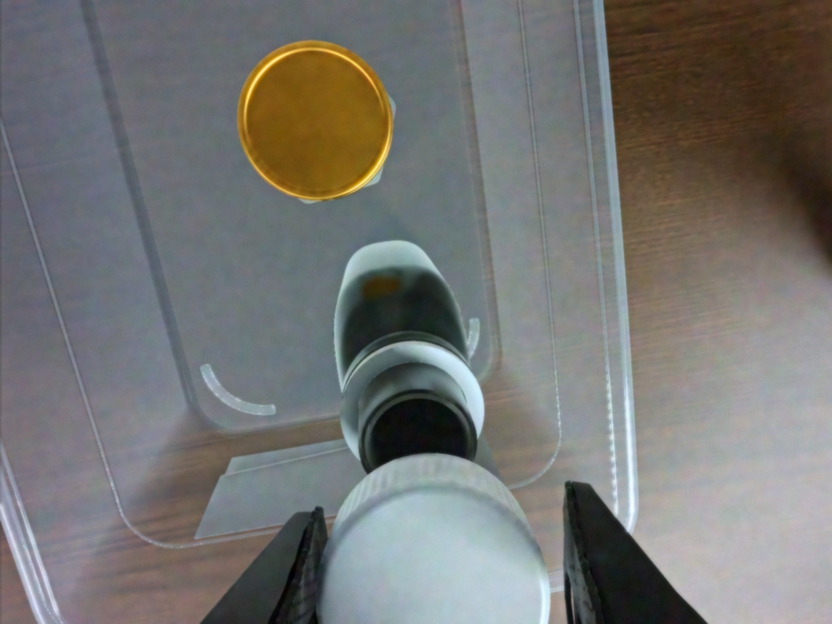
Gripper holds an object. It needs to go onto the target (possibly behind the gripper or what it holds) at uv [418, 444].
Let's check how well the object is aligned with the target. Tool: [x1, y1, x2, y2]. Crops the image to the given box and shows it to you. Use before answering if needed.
[200, 194, 630, 624]
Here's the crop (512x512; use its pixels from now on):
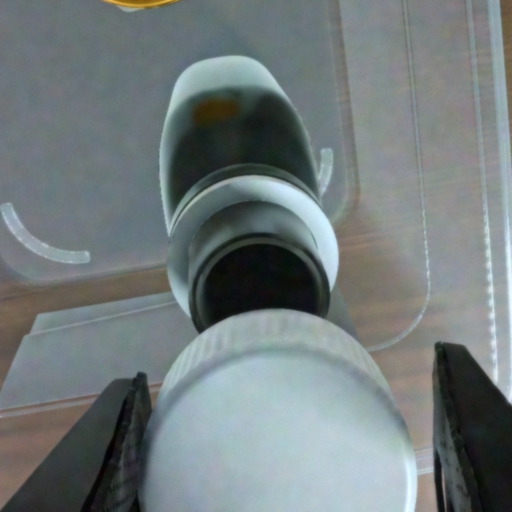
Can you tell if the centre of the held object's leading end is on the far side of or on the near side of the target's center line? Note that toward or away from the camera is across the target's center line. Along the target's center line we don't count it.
Far side
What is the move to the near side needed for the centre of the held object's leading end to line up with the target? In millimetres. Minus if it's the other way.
5.8
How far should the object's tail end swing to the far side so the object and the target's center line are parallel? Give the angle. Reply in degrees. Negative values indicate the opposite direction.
14
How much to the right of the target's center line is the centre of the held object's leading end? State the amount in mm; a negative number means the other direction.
-1.0
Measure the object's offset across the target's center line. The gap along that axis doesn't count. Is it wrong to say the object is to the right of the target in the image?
Yes
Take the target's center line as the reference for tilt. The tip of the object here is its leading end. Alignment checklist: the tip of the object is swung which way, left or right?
right
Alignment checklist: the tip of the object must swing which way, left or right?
left
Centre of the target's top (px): (259,298)
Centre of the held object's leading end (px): (274,428)
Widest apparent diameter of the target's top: 144 px
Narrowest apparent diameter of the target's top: 132 px
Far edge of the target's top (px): (270,363)
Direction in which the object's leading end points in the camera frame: [0.01, 0.01, 1.00]
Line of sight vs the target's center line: 25°
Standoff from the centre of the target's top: 25.6 mm
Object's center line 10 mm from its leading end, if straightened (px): (283,480)
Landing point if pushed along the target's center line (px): (259,333)
